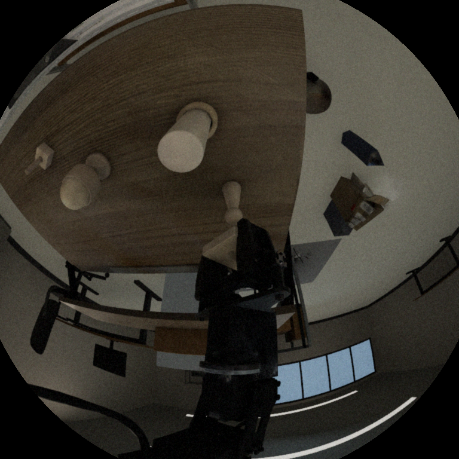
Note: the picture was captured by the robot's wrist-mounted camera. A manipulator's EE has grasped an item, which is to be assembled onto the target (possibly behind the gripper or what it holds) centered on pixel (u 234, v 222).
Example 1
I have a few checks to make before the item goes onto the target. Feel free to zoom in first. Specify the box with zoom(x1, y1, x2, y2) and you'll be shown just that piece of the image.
zoom(180, 180, 280, 280)
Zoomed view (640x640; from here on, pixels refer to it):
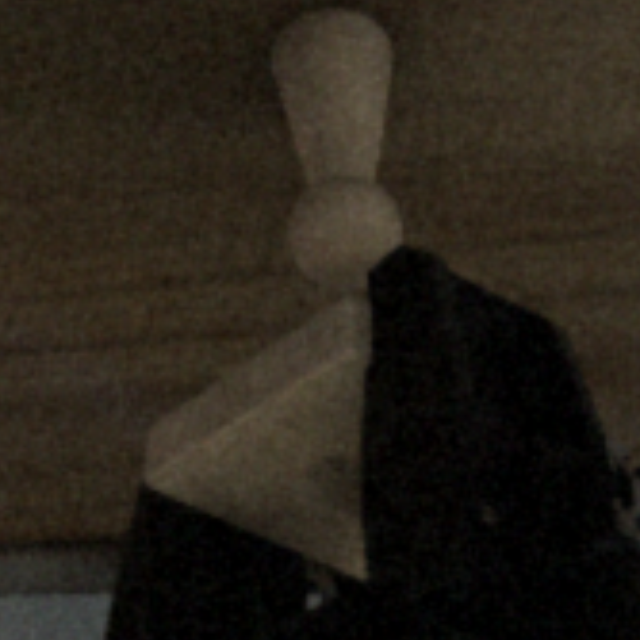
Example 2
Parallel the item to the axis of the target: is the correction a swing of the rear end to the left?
No
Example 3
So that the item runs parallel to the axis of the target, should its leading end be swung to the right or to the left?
Left
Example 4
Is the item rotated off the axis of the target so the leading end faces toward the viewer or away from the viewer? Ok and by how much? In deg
Toward, 1.1 degrees
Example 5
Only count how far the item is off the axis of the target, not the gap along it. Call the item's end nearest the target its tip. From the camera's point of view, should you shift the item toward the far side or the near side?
The far side
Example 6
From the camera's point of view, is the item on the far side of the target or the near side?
The near side
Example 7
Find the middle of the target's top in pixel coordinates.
(348, 272)
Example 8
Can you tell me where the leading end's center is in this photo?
(363, 427)
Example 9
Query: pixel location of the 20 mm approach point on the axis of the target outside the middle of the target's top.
(355, 366)
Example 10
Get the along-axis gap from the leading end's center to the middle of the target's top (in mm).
36.4 mm
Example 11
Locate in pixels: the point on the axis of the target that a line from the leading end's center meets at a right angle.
(361, 453)
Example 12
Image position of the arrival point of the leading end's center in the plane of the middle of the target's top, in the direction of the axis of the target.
(349, 245)
